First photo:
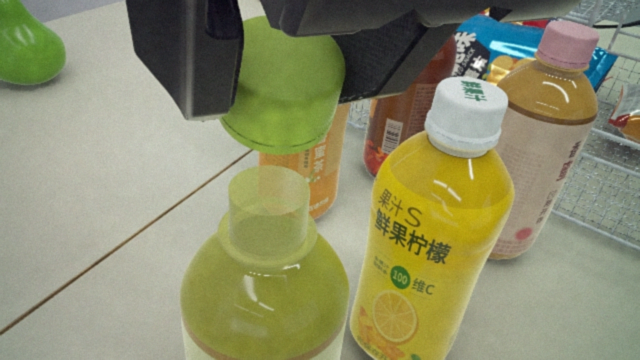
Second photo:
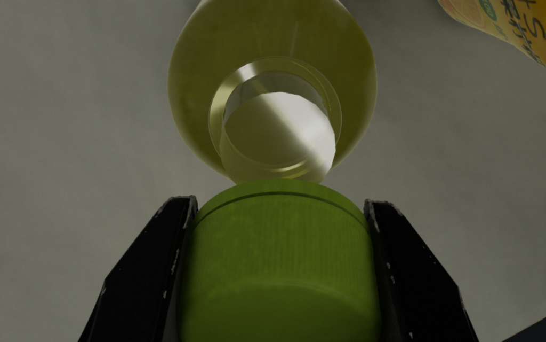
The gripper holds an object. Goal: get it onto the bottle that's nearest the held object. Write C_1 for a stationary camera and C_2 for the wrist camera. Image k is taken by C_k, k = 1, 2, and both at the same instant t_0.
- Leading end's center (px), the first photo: [275, 109]
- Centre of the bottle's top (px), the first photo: [269, 188]
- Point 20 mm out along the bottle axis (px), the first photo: [271, 130]
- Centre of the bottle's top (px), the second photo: [277, 148]
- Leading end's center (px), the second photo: [279, 240]
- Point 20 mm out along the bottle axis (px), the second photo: [281, 190]
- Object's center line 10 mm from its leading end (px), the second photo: [279, 292]
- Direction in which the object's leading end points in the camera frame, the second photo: [0.01, -0.69, 0.73]
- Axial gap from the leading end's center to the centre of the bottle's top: 29.1 mm
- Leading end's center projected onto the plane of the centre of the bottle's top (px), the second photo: [275, 168]
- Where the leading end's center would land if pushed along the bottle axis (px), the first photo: [272, 198]
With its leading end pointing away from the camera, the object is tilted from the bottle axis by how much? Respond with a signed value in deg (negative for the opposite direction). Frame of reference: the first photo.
19
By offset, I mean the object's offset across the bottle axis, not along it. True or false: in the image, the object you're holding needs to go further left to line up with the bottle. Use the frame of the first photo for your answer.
True
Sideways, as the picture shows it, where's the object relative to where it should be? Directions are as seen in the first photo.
Too far right
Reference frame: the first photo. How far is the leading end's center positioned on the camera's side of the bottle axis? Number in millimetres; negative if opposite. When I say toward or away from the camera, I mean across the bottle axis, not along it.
4.5
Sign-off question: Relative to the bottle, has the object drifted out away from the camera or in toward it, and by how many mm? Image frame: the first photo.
In toward the camera, 4.5 mm
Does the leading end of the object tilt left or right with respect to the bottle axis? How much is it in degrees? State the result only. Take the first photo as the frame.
Left, 4 degrees
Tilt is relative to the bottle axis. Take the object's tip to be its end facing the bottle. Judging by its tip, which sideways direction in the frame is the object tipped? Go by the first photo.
Left
